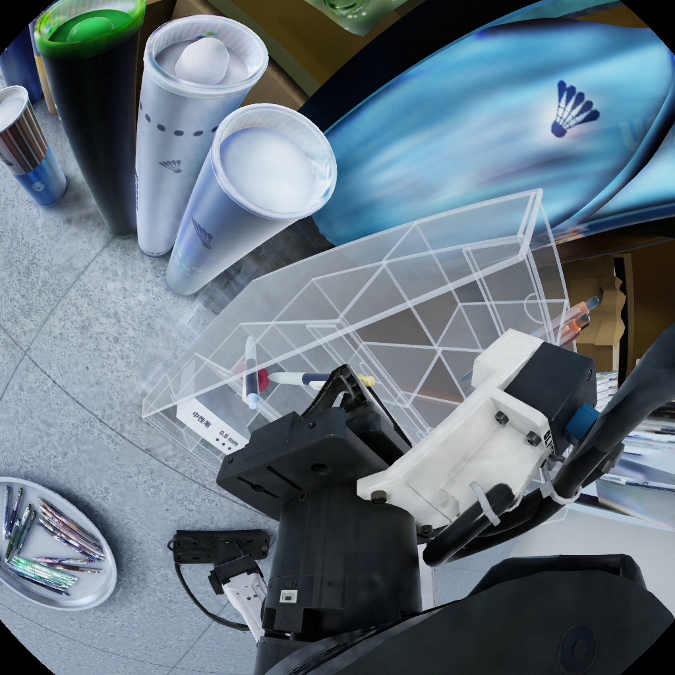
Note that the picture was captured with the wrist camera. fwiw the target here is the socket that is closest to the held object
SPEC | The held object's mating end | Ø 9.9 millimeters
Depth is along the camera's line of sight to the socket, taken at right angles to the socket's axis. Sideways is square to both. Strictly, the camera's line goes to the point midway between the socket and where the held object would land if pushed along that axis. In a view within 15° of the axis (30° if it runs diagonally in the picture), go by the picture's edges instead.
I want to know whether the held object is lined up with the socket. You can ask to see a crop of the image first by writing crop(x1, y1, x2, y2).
crop(220, 320, 320, 420)
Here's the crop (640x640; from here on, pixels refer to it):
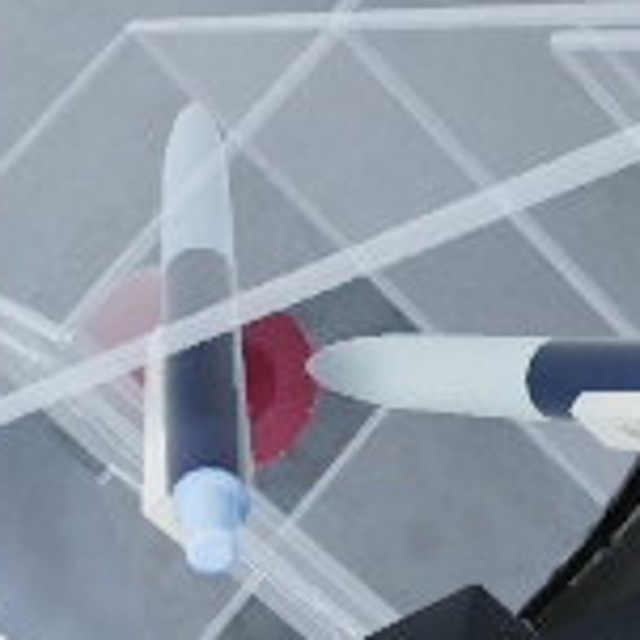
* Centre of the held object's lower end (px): [313, 365]
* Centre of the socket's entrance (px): [234, 383]
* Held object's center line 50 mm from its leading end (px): [471, 373]
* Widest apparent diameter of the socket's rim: 91 px
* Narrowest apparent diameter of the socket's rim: 84 px
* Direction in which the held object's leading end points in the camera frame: [-0.61, 0.09, 0.79]
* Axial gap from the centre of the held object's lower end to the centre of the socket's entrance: 10.9 mm
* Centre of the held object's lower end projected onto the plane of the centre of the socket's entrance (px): [287, 356]
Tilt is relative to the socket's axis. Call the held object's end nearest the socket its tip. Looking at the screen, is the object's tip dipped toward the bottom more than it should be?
Yes
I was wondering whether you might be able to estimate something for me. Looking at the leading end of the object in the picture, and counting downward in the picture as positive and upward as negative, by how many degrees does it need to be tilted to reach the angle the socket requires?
-8°
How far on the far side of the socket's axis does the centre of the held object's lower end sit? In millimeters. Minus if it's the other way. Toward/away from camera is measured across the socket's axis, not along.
6.7
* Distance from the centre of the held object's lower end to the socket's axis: 10.0 mm
